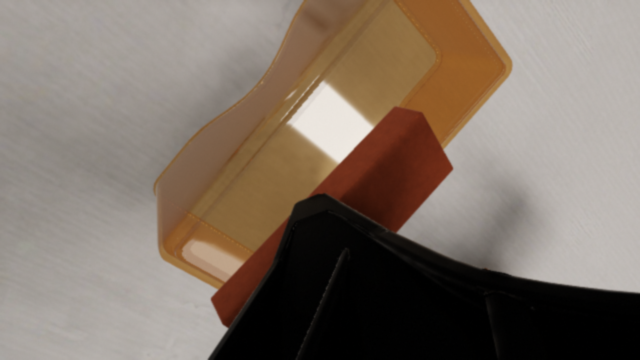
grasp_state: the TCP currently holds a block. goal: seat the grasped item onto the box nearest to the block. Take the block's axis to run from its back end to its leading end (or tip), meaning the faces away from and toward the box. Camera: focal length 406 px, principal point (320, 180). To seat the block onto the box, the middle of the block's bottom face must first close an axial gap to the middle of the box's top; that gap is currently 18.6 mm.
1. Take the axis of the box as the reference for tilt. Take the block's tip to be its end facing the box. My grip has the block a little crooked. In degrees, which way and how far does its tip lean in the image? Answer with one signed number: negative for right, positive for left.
12.0°
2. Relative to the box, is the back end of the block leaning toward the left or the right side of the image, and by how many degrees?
Toward the right side, 12.0 degrees
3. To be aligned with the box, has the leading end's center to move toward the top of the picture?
Yes
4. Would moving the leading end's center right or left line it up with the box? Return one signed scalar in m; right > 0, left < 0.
0.014
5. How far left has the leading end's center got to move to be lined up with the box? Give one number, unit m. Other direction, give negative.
-0.014
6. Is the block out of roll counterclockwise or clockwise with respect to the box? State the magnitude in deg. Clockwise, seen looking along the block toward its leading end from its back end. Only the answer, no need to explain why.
9.2° clockwise
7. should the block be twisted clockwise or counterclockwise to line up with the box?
counterclockwise
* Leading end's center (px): (328, 221)
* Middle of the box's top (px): (349, 158)
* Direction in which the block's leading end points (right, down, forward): [-0.49, -0.30, 0.82]
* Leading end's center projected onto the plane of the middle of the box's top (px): (314, 200)
